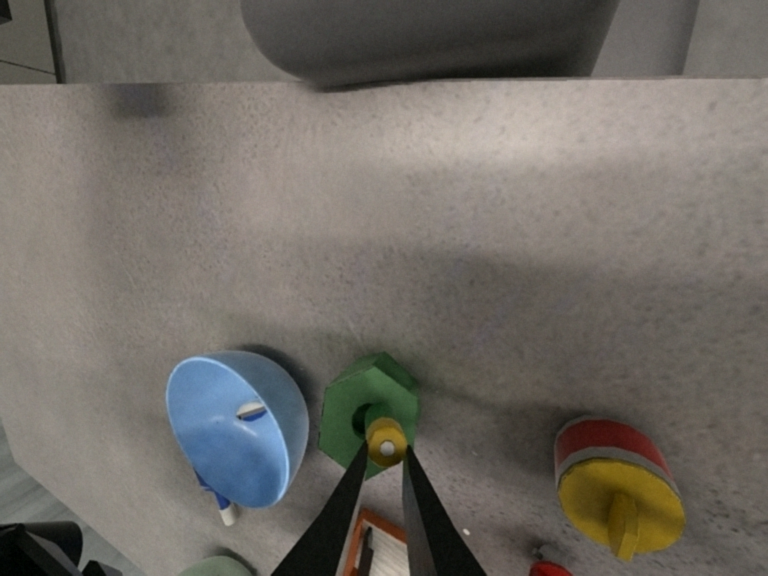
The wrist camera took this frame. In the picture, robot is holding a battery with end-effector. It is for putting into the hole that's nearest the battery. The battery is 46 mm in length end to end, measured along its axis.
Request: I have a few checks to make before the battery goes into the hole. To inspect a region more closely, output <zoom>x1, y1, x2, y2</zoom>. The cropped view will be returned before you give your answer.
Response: <zoom>330, 330, 440, 440</zoom>
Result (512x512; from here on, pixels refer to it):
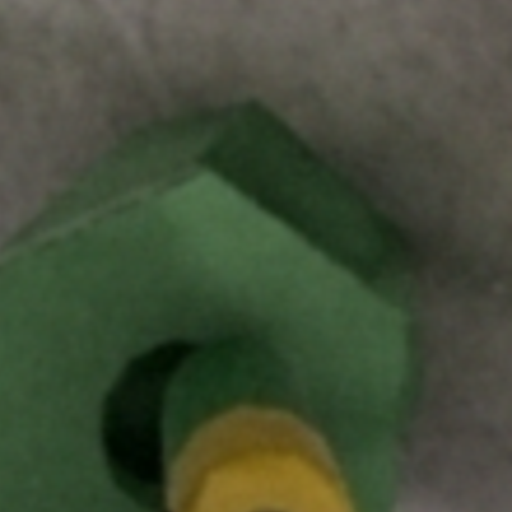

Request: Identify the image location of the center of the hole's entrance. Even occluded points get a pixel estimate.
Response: (182, 428)

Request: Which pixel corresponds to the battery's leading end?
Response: (234, 409)

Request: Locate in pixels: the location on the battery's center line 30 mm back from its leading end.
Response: (253, 493)

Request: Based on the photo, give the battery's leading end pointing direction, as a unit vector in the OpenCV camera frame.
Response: [-0.07, 0.12, 0.99]

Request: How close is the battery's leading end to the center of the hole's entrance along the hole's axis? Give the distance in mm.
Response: Can't tell exactly when looking along the axis: about 0 to 21 mm. A side view would settle it.

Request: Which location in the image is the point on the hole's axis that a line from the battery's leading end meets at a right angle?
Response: (186, 435)

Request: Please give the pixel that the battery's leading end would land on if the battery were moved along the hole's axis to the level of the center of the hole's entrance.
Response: (229, 402)

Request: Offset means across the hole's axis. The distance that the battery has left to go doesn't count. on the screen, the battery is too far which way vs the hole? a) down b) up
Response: b

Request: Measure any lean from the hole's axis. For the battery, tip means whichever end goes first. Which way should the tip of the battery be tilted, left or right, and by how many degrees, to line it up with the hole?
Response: Left, 3 degrees

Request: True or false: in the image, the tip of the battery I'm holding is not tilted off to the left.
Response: True

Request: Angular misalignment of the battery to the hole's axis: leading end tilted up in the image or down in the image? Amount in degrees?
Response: up, 6 deg

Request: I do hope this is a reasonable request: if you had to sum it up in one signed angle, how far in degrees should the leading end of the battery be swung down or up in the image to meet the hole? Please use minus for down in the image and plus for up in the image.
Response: -6°

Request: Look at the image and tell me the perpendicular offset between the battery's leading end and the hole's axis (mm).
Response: 6.2 mm

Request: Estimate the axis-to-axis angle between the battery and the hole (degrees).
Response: 7 deg
